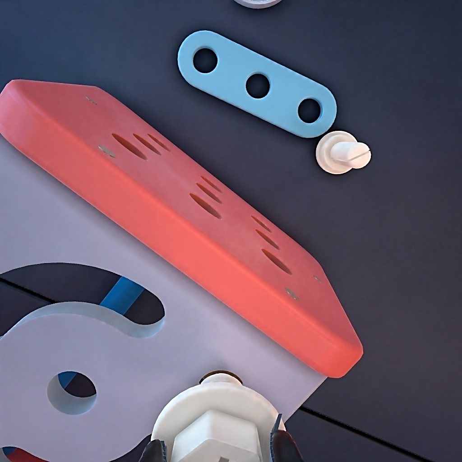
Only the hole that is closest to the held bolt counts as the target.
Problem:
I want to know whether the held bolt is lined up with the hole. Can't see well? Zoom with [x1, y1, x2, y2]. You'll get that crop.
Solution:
[150, 292, 320, 462]
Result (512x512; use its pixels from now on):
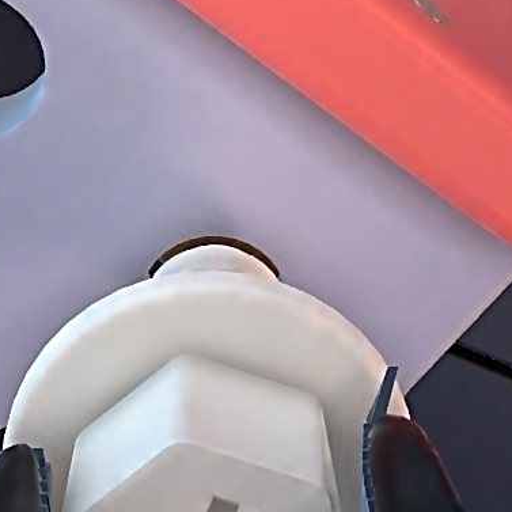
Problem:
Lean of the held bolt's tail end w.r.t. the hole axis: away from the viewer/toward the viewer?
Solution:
Toward
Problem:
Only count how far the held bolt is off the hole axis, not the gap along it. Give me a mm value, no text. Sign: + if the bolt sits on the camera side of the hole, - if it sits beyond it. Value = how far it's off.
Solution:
4.0
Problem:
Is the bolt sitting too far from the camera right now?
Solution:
No
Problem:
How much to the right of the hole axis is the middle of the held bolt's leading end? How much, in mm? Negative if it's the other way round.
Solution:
-0.3
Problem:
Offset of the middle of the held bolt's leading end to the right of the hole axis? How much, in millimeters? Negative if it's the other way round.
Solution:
-0.3
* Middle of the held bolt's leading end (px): (211, 299)
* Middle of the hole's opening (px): (213, 303)
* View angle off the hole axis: 34°
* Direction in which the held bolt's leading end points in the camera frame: [-0.01, -0.15, 0.99]
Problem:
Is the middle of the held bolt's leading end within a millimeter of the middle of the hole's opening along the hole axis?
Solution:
No
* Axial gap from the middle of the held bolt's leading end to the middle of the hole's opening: 5.5 mm
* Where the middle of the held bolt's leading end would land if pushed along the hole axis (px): (212, 268)
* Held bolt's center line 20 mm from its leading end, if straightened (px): (206, 439)
